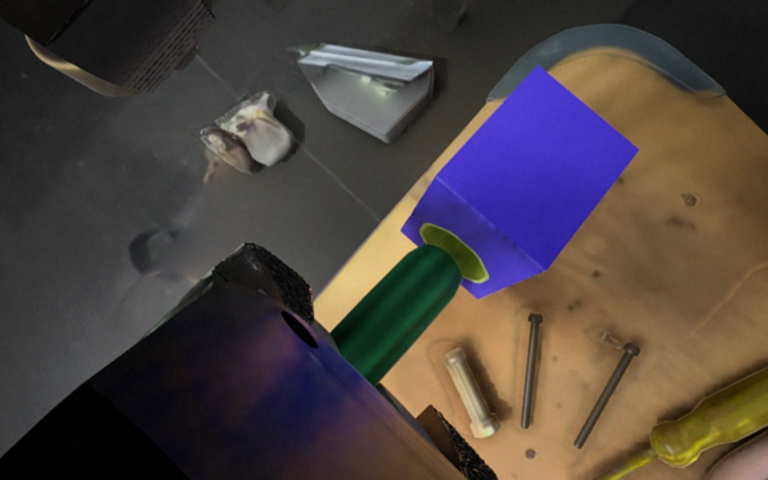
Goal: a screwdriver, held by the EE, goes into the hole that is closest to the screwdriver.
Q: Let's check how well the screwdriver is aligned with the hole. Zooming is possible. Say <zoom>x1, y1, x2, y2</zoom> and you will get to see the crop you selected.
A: <zoom>350, 200, 520, 370</zoom>
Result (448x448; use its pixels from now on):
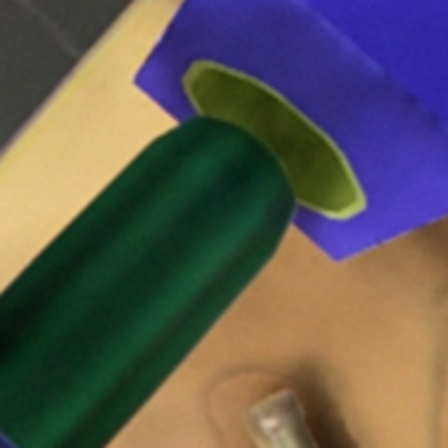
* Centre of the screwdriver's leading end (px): (258, 148)
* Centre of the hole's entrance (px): (271, 141)
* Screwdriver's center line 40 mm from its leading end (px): (53, 367)
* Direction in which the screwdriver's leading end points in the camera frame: [0.69, -0.70, 0.18]
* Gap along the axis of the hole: 1 mm
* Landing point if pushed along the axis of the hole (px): (264, 141)
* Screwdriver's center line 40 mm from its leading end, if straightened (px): (64, 374)

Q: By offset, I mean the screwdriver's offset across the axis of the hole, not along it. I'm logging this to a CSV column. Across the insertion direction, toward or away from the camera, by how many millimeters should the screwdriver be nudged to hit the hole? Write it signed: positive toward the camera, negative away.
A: 2

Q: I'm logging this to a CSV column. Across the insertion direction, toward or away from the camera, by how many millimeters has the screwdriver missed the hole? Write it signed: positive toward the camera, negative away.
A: -2

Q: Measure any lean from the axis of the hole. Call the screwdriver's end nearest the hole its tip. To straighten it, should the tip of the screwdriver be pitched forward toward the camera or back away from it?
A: The tip should be pitched back away from the camera.

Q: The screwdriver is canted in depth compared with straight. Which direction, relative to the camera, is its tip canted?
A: Toward the camera

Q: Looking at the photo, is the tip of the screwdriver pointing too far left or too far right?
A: It's pointing too far right.

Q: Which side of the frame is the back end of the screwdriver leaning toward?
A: Left
